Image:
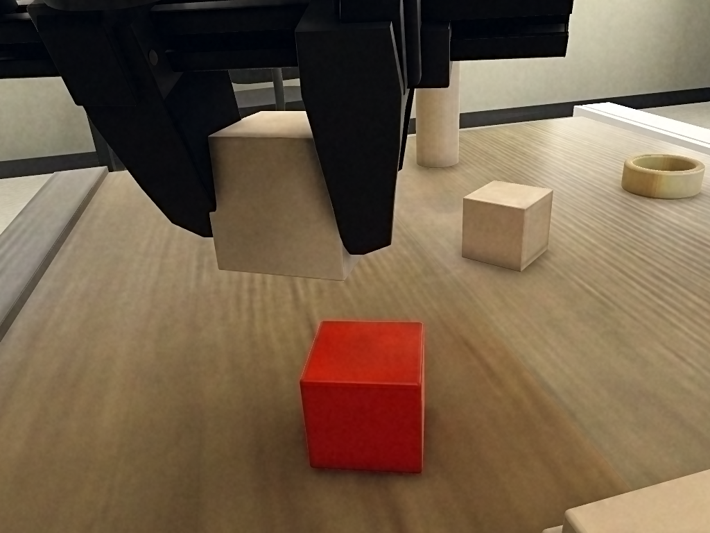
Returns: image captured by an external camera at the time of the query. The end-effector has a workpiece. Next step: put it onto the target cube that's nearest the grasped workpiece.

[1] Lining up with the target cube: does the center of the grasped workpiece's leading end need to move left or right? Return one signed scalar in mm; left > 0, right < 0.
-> -13
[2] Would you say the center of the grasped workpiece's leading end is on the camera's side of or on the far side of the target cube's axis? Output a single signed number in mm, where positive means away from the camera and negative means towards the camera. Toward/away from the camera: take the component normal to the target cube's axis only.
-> -3
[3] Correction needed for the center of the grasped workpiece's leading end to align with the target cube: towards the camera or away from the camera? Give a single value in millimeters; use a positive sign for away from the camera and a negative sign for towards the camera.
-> 3
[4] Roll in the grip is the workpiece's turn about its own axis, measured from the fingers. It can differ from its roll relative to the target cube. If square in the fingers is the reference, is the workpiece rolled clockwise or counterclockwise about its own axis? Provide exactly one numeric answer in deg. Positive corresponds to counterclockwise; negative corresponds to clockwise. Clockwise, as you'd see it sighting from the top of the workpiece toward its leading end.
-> -5.6
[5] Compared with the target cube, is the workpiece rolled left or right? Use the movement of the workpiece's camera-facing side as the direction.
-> left
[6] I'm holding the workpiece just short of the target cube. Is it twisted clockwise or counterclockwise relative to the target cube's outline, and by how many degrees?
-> Clockwise, 9.9 degrees.
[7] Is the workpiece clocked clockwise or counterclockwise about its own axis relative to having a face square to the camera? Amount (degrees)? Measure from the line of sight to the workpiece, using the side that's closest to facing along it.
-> 23.9° clockwise
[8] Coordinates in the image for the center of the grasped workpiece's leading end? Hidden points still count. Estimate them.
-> (304, 249)
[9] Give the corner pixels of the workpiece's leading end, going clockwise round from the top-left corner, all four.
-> (217, 270), (273, 224), (381, 231), (344, 282)
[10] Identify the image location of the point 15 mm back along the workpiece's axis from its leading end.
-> (298, 185)
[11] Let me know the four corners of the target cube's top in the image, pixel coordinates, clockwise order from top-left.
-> (319, 318), (424, 320), (421, 385), (297, 381)
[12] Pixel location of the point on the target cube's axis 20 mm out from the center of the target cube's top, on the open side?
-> (361, 278)
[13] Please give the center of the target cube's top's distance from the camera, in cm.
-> 14.7 cm
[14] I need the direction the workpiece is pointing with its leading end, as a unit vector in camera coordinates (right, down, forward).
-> [0.05, 0.91, 0.41]
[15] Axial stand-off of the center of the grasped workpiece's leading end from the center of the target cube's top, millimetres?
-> 30 mm
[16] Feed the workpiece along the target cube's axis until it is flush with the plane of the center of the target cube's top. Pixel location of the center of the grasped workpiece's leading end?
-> (316, 359)
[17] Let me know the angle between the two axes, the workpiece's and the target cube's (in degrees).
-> 1.2
